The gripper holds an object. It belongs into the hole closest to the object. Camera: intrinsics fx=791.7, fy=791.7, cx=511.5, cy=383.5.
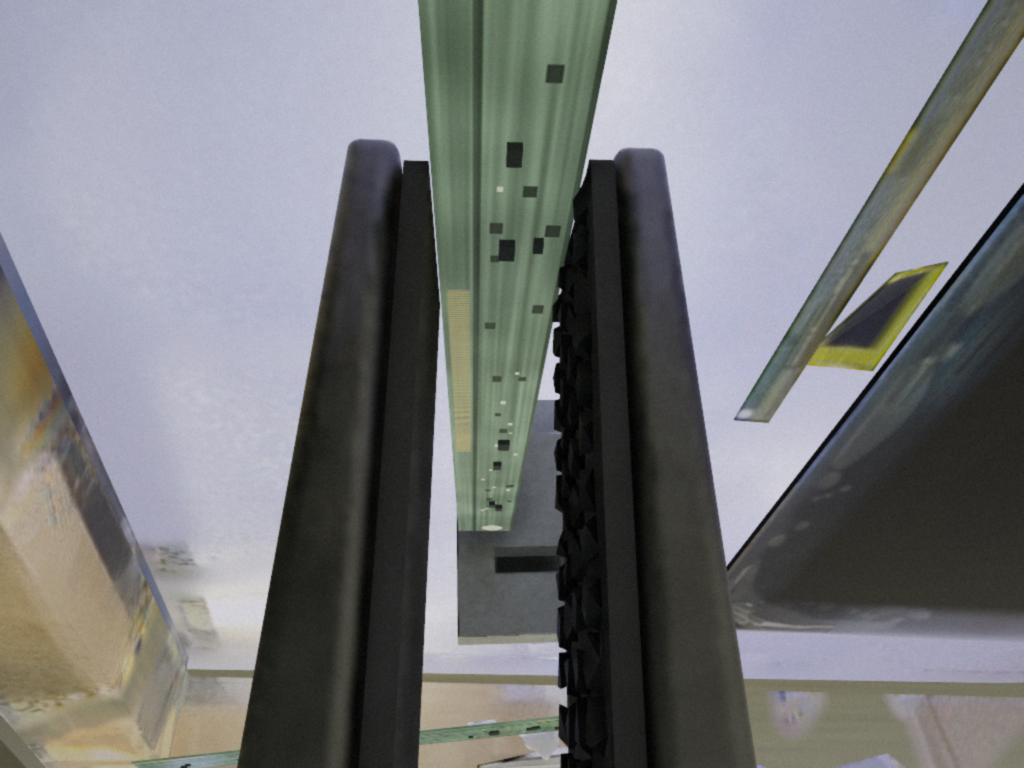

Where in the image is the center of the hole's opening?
(531, 559)

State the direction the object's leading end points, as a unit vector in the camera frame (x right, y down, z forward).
[-0.05, 0.39, 0.92]

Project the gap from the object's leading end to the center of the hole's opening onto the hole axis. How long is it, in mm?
Unclear when looking along the axis: about 0 to 6 mm. A side view would settle it.

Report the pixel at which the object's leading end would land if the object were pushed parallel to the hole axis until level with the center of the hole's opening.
(484, 531)

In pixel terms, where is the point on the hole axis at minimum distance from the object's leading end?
(532, 557)

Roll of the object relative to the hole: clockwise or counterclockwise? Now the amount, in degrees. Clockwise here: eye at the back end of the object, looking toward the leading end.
Clockwise, 2°

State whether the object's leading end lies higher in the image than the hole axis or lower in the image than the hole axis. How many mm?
Higher, 6 mm

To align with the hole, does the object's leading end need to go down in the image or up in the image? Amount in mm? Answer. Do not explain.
Down, 6 mm

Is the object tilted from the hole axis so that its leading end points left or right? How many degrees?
Right, 1°

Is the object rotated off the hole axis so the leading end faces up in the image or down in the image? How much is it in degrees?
Down, 1°

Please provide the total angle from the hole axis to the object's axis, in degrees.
1°
